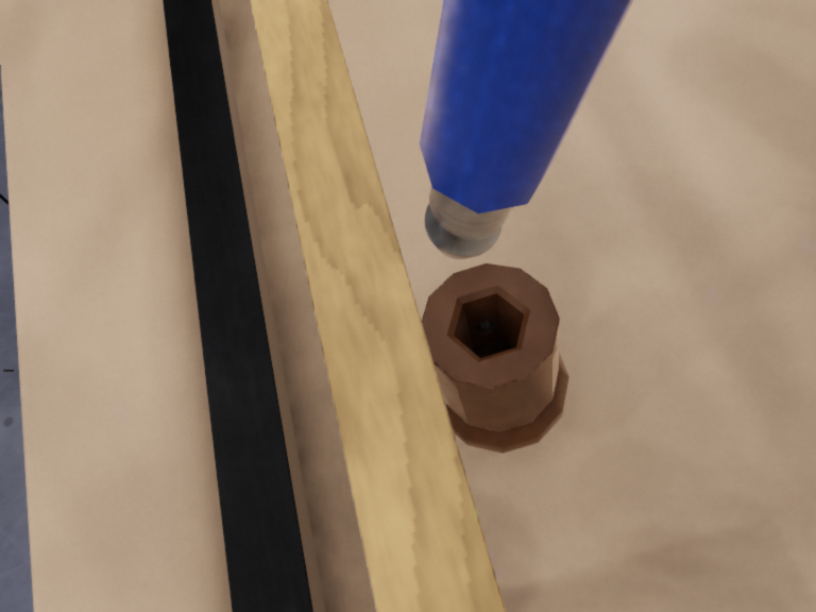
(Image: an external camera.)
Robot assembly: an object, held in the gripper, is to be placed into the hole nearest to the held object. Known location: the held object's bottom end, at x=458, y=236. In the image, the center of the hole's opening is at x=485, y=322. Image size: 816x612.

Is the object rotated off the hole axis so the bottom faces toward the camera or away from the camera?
away

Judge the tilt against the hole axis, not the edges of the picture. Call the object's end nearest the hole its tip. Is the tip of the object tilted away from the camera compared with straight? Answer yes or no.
yes

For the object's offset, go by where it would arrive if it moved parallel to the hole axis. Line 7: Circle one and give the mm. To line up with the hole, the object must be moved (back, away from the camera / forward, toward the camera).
Back, away from the camera, 2.2 mm

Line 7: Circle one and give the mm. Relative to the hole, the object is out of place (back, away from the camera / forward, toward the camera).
Forward, toward the camera, 2.2 mm

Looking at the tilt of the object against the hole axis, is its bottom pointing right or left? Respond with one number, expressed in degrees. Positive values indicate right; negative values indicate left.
-11

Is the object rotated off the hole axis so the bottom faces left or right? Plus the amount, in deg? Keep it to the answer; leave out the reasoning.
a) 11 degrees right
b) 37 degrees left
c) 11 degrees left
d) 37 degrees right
c
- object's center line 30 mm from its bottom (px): x=493, y=129
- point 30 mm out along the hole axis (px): x=480, y=243
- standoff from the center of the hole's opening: 36.0 mm
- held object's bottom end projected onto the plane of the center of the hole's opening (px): x=469, y=333
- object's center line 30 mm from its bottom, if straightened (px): x=442, y=103
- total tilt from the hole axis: 14 degrees
